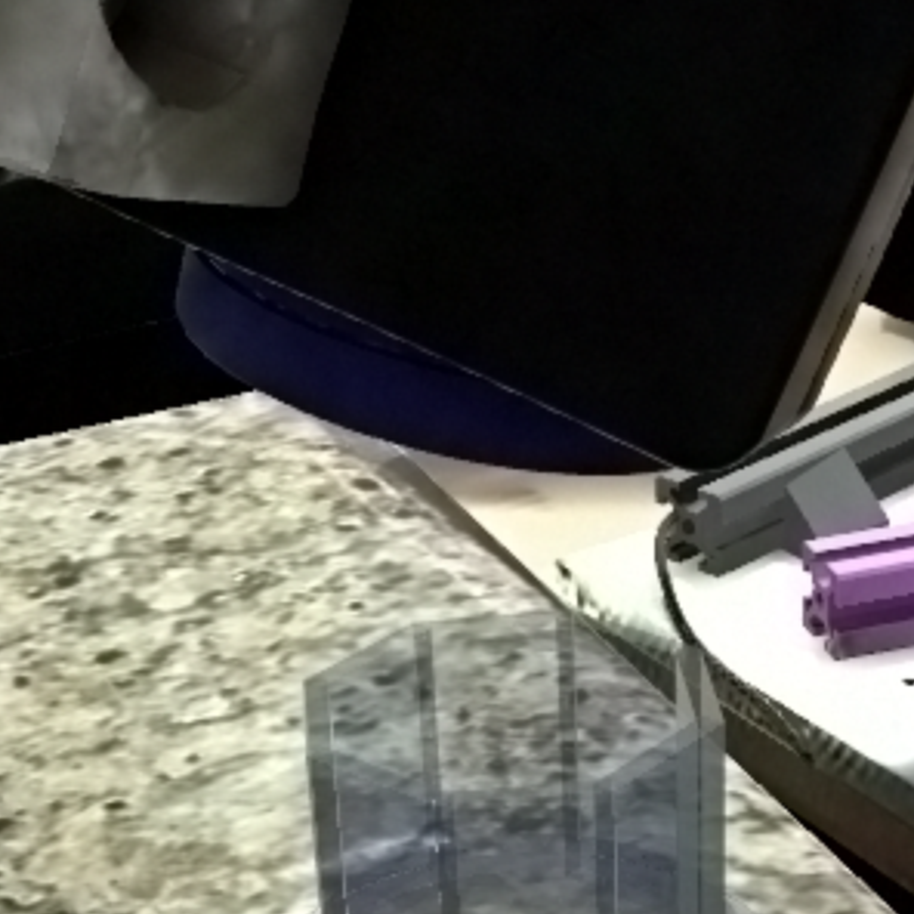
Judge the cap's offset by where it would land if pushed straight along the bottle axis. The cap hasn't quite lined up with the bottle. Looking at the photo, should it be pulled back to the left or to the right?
It should be pulled back to the right.
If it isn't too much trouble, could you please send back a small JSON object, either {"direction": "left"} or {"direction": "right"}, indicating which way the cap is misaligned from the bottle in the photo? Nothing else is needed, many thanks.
{"direction": "left"}
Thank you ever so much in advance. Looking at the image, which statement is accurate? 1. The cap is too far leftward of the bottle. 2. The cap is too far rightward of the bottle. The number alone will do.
1
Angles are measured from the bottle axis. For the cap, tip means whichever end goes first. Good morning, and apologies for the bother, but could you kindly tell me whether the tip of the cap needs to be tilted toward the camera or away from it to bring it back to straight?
Away
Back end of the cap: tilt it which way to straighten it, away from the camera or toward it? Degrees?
Toward the camera, 1.7°
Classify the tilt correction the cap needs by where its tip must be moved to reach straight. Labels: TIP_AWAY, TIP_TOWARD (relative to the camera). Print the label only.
TIP_AWAY
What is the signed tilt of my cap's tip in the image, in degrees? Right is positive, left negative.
-16.5°
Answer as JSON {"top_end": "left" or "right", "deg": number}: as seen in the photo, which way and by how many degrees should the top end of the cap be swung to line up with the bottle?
{"top_end": "left", "deg": 16.5}
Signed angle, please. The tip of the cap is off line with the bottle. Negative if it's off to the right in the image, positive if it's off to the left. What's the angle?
16.5°
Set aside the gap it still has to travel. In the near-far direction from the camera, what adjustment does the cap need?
Move it nearer the camera.
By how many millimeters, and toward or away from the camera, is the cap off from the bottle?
0.8 mm away from the camera.
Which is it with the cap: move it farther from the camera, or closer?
Move it closer to the camera, 0.8 mm.
